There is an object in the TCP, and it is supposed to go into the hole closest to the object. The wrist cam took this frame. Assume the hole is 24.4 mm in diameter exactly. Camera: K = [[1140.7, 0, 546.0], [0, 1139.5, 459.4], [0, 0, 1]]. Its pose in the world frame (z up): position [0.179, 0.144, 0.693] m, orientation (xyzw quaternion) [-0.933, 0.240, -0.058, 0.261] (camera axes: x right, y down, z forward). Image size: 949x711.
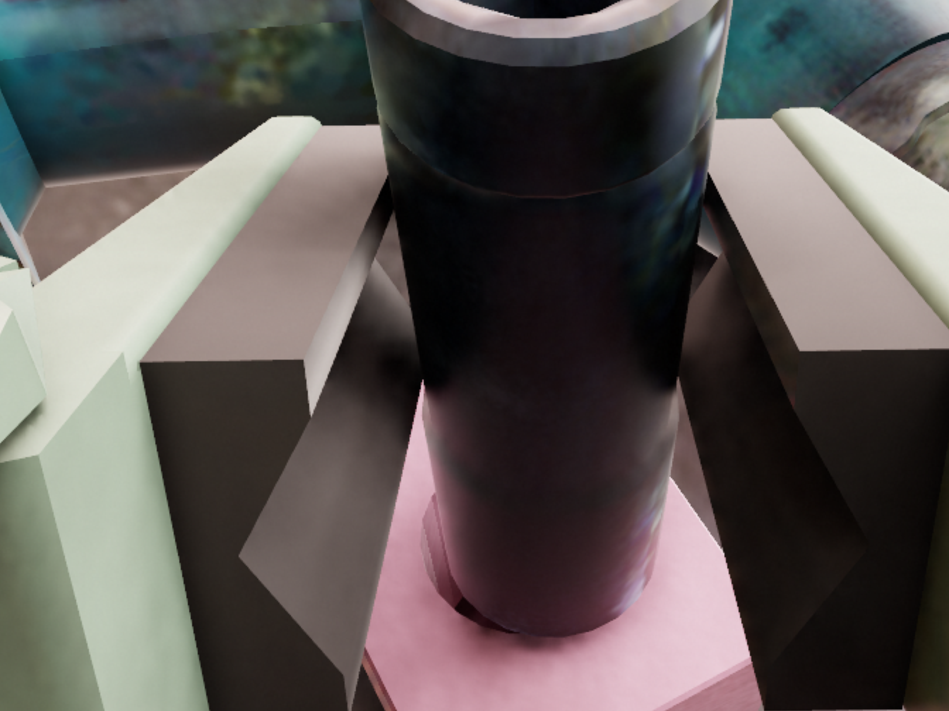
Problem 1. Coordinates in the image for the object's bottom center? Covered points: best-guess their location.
(552, 545)
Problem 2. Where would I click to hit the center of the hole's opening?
(527, 533)
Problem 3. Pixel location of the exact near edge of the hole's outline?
(532, 634)
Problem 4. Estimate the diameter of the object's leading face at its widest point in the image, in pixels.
210
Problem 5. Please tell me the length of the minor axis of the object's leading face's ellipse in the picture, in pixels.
185
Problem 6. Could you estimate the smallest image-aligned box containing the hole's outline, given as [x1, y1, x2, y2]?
[419, 442, 635, 634]
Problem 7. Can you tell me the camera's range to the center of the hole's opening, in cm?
13.0 cm
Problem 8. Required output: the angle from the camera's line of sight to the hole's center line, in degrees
27
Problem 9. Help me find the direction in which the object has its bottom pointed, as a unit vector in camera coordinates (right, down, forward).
[0.01, 0.54, 0.84]
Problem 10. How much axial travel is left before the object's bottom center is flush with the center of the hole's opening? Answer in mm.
1.2 mm
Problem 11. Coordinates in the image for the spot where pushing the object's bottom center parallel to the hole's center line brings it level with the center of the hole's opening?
(552, 550)
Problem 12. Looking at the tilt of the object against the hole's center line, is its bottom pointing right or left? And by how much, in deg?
1° left
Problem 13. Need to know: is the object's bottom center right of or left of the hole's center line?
Right
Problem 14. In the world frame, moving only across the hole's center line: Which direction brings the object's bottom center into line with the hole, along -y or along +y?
+y
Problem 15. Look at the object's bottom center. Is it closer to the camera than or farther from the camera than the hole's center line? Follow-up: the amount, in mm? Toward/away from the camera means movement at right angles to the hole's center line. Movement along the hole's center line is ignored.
2.3 mm closer
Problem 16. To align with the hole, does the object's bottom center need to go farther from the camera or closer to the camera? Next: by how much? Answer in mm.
2.3 mm farther
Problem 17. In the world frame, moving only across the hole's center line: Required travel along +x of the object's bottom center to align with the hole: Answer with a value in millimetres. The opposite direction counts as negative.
-1.4
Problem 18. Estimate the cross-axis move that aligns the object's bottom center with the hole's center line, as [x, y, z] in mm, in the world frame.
[-1.4, 3.2, 0.0]
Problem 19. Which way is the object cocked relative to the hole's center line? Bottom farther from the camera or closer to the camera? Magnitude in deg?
1° closer
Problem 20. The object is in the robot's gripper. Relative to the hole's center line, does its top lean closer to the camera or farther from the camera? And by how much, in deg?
1° farther
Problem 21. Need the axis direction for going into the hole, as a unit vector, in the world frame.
[0.00, 0.00, -1.00]
